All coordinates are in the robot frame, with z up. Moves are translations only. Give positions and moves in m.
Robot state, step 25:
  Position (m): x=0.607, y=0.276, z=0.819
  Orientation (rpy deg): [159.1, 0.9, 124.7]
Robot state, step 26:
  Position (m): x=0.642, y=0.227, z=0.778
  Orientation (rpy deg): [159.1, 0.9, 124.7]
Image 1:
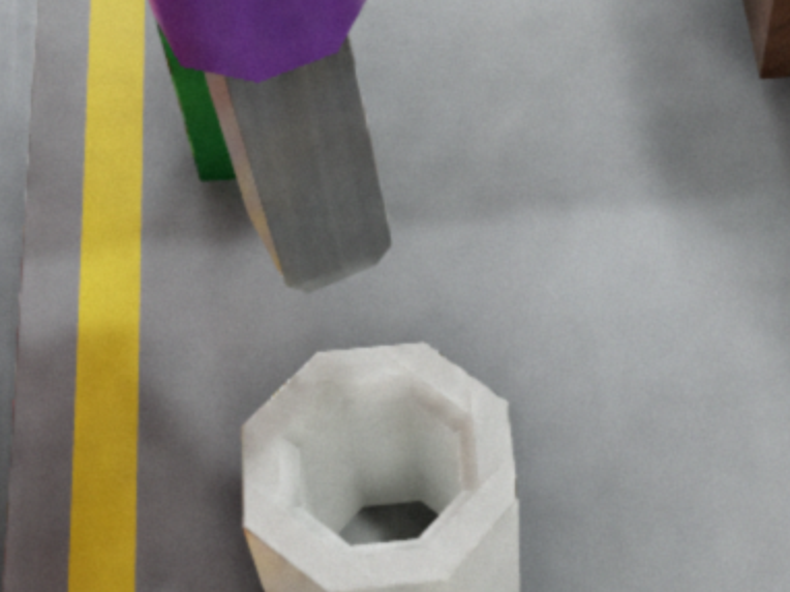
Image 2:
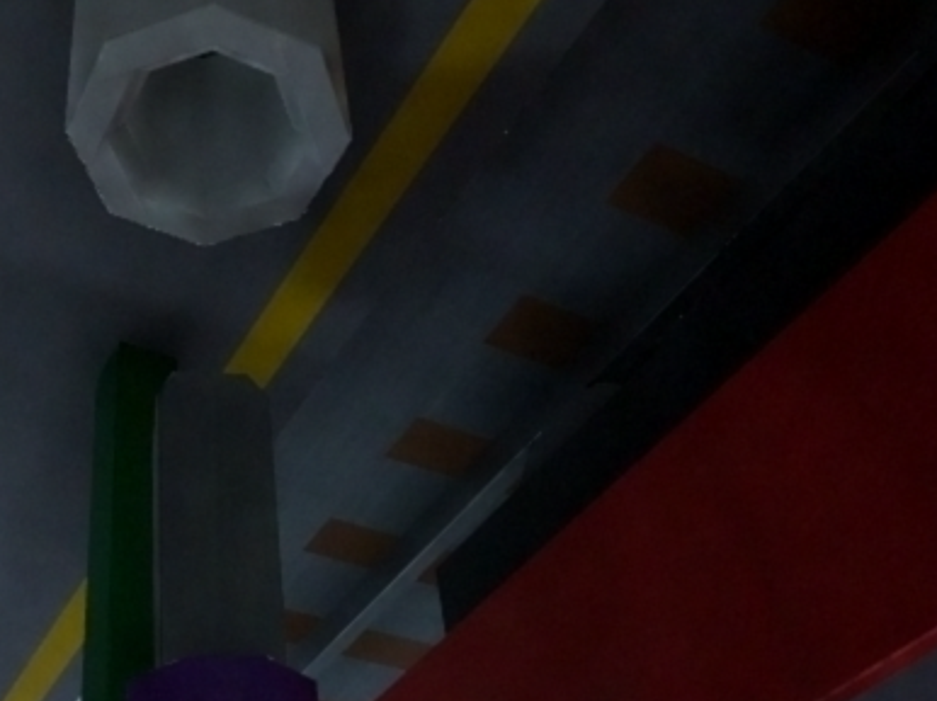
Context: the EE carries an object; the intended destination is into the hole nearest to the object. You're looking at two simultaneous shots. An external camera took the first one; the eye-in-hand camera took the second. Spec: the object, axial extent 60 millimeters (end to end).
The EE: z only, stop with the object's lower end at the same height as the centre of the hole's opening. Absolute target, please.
x=0.642, y=0.227, z=0.754
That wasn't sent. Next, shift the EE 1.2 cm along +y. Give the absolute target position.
x=0.642, y=0.239, z=0.778
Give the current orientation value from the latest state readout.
[159.1, 0.9, 124.7]
